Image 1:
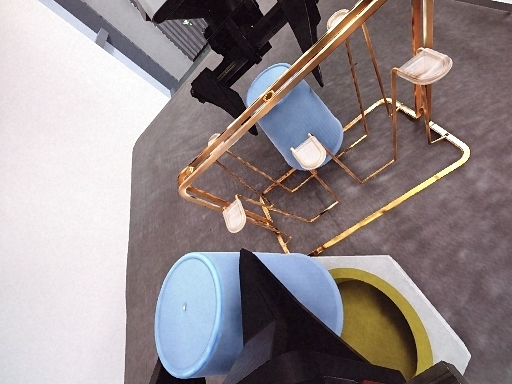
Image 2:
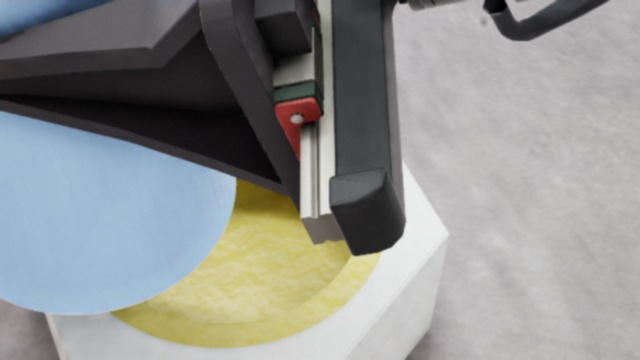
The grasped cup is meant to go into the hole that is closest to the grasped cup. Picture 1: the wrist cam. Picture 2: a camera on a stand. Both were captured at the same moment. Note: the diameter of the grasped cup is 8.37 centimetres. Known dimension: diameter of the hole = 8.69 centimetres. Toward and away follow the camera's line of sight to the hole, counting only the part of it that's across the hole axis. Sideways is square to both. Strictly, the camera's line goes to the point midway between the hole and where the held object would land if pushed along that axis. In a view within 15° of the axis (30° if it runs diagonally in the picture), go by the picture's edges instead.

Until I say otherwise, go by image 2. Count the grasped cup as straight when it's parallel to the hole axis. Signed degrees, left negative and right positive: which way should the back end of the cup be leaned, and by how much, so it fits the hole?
+2°
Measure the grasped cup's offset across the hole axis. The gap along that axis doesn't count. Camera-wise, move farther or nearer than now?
Farther
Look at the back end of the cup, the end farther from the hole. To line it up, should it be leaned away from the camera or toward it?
Away
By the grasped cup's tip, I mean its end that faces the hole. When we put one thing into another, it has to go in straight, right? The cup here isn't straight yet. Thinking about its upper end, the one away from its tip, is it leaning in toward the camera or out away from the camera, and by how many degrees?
In toward the camera, 3 degrees.
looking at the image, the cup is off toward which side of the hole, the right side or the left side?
the left side
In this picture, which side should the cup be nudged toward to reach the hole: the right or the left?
It should be nudged toward the right.
